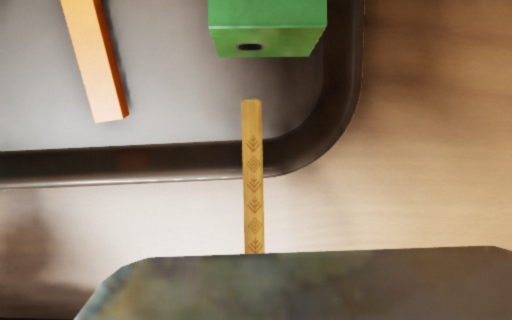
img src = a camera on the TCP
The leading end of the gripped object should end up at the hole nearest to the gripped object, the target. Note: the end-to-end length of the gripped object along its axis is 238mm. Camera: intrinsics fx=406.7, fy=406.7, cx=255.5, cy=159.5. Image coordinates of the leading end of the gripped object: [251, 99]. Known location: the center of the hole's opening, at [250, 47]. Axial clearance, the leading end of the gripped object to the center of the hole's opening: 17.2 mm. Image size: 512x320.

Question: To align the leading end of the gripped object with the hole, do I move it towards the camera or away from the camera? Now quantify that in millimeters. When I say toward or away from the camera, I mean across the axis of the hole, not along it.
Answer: Towards, 3 mm
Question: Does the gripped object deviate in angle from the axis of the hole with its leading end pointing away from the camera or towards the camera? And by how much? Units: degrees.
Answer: Away, 1°
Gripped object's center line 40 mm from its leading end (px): [253, 215]
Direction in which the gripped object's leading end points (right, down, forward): [-0.02, -1.00, 0.00]
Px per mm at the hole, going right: 3.0
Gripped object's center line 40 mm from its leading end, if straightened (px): [252, 215]
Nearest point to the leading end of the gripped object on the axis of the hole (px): [250, 98]
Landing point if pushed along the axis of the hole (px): [250, 49]
